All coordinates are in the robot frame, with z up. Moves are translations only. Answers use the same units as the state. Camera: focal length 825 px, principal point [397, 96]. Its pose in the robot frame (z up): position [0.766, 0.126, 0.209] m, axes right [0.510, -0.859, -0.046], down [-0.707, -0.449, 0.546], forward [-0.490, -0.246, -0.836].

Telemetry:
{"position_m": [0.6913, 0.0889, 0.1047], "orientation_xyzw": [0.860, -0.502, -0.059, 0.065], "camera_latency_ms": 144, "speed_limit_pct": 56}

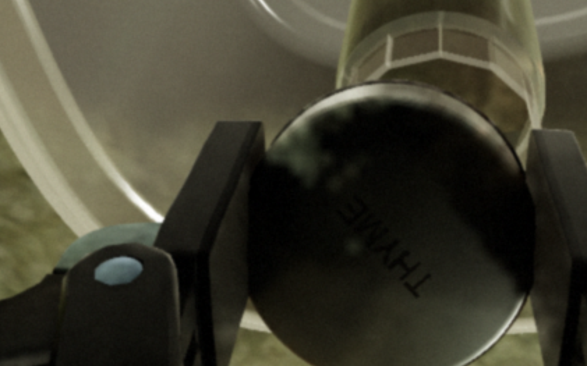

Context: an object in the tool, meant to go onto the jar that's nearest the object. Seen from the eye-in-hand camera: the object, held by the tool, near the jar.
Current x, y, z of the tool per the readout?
[0.6913, 0.0889, 0.1047]

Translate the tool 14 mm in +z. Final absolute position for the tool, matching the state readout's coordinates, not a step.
[0.6913, 0.0889, 0.1187]

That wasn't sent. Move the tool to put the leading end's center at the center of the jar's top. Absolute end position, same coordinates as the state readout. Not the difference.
[0.6942, 0.0818, 0.0822]
